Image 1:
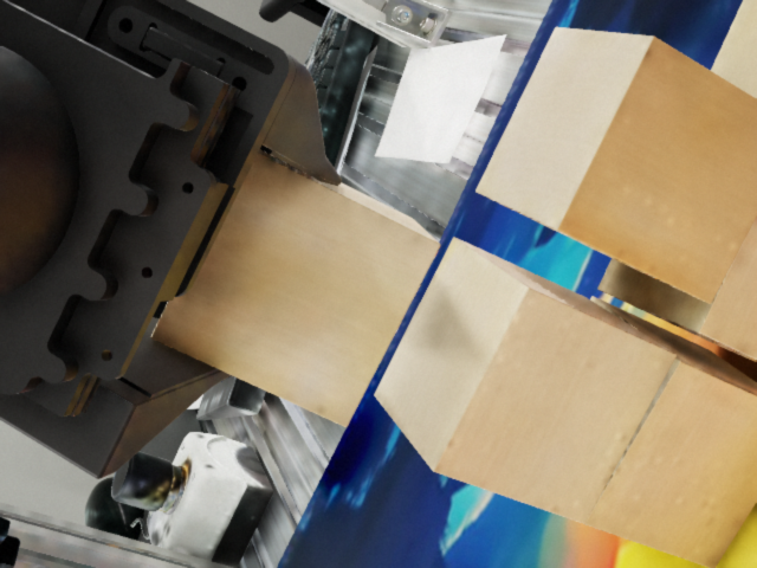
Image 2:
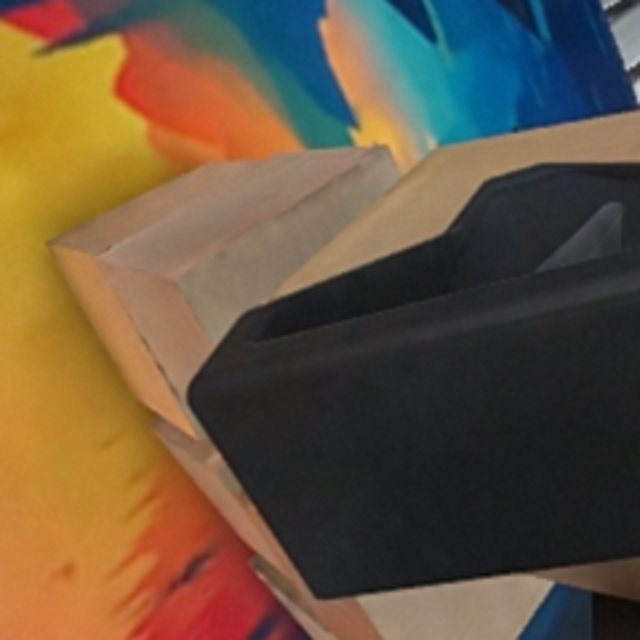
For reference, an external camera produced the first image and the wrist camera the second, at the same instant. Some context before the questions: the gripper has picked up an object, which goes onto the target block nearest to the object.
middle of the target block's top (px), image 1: (443, 346)
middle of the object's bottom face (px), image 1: (383, 315)
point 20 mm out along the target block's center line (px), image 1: (389, 324)
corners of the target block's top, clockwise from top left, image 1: (453, 235), (529, 286), (432, 473), (372, 395)
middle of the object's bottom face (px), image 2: (419, 331)
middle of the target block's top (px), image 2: (352, 317)
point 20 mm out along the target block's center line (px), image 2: (403, 330)
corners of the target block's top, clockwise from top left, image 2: (171, 280), (388, 141), (482, 344), (311, 511)
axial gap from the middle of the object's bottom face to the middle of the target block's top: 22.2 mm
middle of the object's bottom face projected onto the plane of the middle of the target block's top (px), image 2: (361, 317)
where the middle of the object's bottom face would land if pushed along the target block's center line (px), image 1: (443, 340)
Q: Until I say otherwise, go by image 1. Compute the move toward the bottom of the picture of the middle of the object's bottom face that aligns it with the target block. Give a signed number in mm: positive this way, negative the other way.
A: 1.7
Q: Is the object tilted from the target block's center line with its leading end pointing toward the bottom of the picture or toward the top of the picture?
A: down
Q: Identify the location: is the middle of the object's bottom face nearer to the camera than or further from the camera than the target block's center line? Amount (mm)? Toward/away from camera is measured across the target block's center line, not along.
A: further, 1.7 mm
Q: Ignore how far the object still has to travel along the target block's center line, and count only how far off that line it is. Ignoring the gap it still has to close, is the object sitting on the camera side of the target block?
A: No
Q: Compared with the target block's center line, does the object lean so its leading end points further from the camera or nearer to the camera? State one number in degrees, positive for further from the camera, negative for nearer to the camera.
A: -14
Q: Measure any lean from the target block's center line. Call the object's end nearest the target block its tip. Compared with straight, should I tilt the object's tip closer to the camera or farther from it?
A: Farther from the camera.
